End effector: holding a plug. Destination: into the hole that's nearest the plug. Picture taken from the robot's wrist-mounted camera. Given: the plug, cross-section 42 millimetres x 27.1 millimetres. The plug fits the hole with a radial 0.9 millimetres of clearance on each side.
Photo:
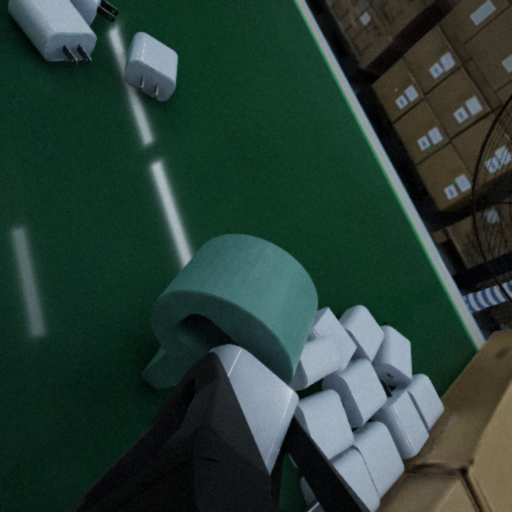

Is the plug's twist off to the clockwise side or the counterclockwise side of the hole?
clockwise

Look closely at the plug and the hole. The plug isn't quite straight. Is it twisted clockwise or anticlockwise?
clockwise

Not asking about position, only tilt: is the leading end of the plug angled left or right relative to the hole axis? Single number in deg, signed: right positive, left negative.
1

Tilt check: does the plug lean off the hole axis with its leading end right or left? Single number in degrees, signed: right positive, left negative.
1

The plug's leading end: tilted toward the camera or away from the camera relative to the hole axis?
toward

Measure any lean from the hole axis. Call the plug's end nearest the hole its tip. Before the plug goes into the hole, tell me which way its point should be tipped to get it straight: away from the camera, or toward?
Away

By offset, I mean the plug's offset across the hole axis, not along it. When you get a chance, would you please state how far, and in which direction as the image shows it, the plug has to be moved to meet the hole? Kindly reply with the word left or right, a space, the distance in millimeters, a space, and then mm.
left 19.4 mm

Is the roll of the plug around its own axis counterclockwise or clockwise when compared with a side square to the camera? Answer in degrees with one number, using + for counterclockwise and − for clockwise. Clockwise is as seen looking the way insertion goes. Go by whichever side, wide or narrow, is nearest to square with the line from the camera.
-29

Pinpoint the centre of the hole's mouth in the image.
(217, 350)

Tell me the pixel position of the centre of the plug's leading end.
(254, 373)

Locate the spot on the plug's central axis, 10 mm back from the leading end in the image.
(244, 394)

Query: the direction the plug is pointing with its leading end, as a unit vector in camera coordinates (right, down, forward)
[0.42, -0.67, 0.61]

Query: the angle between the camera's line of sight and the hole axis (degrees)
60

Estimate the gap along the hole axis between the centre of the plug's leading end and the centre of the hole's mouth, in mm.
4.0

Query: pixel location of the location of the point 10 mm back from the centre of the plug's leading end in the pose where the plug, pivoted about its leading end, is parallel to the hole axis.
(245, 393)

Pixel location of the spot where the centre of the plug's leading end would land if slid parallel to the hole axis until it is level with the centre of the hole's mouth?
(257, 366)
